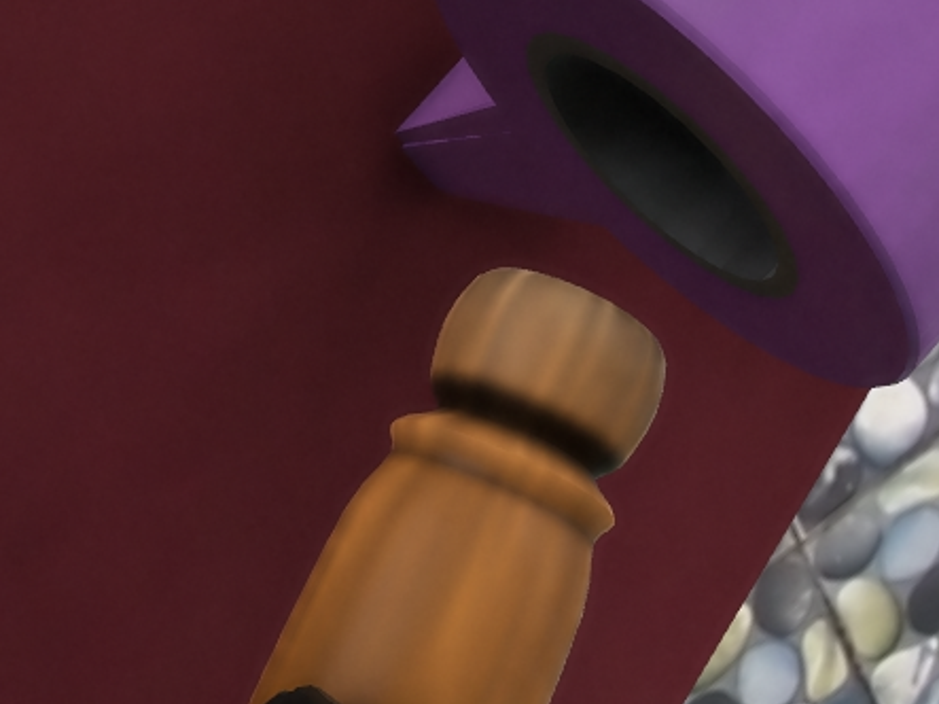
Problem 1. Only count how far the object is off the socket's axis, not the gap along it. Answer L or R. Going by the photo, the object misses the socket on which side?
R
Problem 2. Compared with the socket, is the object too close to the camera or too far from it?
Too far
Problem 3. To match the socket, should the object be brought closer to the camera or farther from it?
Closer
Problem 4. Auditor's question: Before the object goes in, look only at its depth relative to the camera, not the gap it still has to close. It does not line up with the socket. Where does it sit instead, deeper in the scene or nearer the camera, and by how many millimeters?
Deeper in the scene, 5 mm
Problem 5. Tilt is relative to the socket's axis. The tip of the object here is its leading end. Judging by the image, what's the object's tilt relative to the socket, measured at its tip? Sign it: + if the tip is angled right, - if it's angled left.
-17°
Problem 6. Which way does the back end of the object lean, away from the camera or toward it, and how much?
Toward the camera, 7 degrees.
